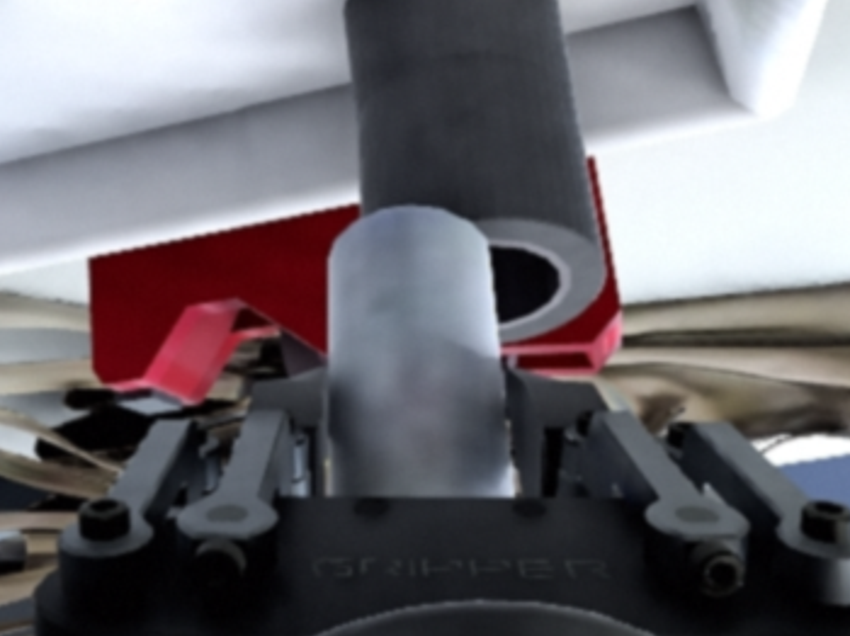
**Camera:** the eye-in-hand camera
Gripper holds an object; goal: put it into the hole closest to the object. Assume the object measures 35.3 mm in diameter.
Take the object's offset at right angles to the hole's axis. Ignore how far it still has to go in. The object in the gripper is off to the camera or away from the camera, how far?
To the camera, 23.0 mm.

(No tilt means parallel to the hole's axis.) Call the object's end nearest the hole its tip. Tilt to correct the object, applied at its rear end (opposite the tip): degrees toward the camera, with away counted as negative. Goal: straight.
-3°

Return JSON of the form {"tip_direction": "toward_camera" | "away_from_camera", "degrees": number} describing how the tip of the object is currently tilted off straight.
{"tip_direction": "away_from_camera", "degrees": 3}

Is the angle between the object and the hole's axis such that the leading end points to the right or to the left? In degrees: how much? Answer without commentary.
1° right

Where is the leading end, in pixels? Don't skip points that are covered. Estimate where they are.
(408, 250)

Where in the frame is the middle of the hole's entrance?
(484, 288)

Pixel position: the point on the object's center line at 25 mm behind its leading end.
(413, 344)

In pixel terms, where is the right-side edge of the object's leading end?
(486, 244)

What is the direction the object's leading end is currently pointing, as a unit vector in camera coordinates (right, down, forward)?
[-0.01, -0.81, 0.58]

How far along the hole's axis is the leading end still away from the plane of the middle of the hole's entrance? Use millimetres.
2.4 mm

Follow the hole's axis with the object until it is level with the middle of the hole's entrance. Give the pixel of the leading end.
(408, 241)

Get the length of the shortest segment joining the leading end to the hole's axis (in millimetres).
28.4
